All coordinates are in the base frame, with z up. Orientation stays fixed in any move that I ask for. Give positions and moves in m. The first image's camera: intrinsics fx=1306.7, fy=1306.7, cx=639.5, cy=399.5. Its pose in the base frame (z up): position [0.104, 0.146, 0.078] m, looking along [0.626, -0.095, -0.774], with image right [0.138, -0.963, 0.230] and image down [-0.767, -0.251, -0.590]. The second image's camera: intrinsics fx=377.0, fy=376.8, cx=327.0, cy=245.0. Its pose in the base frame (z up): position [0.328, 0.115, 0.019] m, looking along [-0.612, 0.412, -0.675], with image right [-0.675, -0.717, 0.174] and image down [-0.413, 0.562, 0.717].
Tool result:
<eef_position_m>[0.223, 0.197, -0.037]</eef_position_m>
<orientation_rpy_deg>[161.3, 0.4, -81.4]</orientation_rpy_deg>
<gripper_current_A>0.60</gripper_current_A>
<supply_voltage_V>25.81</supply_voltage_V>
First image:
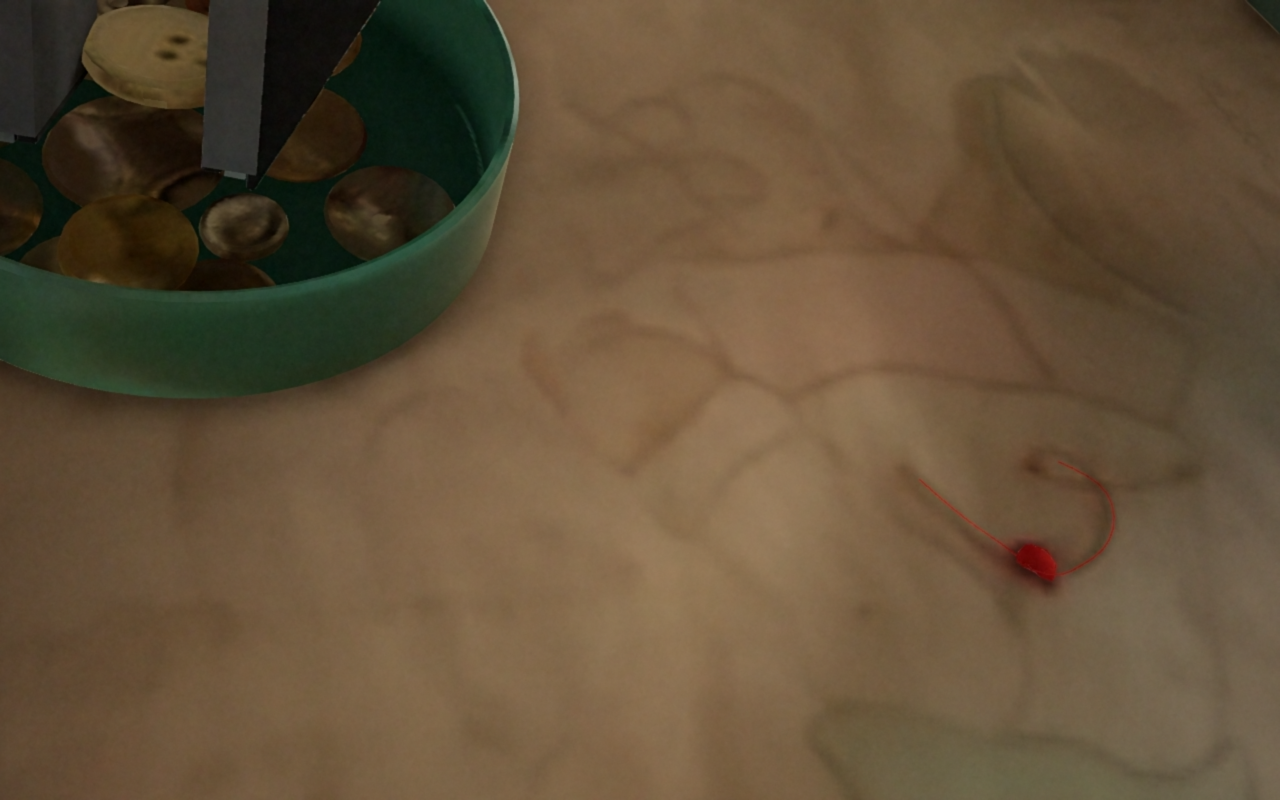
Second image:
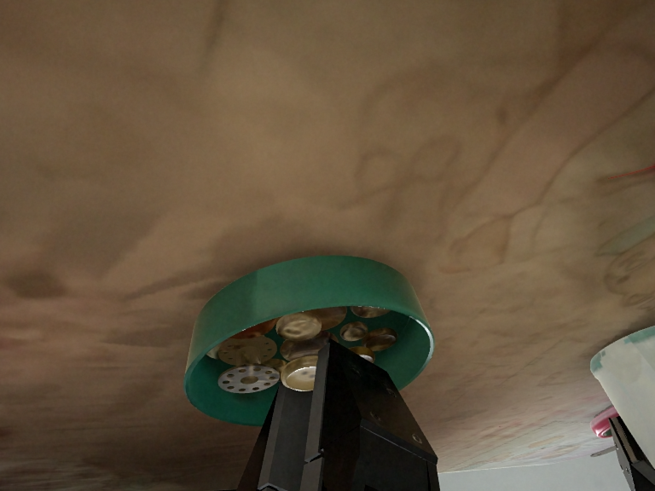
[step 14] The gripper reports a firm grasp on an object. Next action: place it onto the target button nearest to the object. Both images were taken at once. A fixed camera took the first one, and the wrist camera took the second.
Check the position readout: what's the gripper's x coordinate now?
0.223 m
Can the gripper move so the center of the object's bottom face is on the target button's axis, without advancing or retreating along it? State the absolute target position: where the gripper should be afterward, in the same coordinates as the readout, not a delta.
[0.218, 0.200, -0.037]
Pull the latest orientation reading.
[161.3, 0.4, -81.4]
